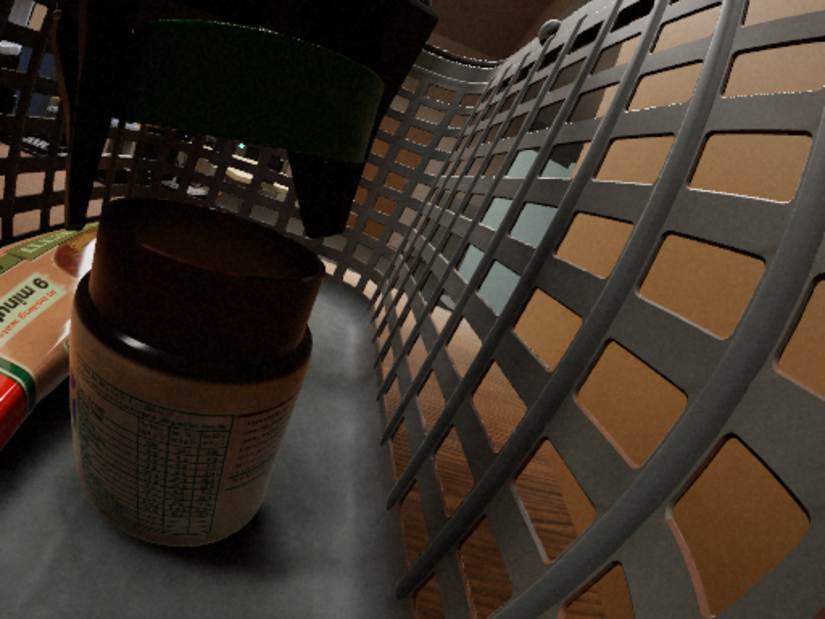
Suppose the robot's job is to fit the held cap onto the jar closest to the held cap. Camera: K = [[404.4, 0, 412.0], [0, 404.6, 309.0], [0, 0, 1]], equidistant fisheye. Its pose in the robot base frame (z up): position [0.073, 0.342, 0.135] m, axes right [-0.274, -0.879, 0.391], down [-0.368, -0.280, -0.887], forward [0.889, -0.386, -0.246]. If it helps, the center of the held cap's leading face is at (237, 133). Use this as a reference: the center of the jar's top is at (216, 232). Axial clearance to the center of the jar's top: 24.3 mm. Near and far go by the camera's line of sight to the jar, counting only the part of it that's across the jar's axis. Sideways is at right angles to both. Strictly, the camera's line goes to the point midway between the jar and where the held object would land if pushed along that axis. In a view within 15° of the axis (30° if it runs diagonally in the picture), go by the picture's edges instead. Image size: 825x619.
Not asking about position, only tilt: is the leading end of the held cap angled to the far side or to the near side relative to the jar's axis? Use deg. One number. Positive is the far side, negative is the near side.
+3
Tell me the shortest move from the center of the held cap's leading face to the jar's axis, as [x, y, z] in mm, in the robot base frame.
[-5.4, -3.7, 0.0]
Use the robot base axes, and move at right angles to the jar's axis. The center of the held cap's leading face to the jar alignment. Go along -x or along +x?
-x
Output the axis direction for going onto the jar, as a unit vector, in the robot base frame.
[0.00, 0.00, -1.00]
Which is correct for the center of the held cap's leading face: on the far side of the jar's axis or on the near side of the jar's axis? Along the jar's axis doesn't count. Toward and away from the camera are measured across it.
Far side
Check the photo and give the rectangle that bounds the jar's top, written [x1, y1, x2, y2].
[102, 196, 326, 282]
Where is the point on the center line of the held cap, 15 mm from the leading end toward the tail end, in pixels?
(253, 76)
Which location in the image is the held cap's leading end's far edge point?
(239, 129)
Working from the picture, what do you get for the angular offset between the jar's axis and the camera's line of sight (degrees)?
77
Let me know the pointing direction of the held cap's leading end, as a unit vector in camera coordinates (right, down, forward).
[-0.30, 0.89, 0.35]
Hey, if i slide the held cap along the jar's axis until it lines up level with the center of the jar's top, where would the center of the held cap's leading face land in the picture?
(207, 223)
